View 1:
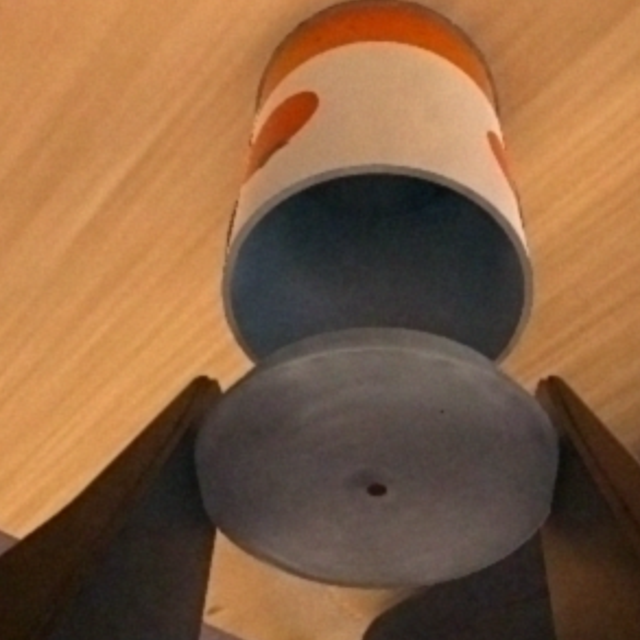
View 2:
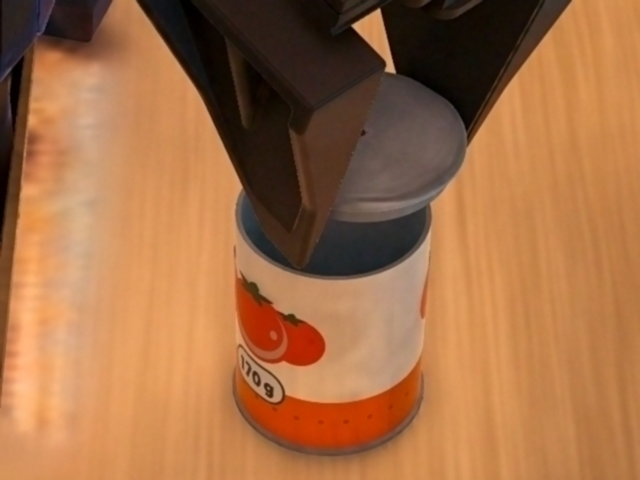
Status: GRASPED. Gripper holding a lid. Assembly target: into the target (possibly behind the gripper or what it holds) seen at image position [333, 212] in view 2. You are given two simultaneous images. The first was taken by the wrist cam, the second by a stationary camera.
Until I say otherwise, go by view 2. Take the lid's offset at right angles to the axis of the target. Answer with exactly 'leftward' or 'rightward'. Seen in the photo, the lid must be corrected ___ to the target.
leftward
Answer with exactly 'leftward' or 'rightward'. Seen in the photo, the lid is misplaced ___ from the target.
rightward
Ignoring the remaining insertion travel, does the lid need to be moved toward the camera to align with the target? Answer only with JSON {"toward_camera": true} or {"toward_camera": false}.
{"toward_camera": false}
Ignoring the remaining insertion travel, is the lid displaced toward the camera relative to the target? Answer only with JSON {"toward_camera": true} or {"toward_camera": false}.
{"toward_camera": true}
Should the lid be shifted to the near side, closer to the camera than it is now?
No
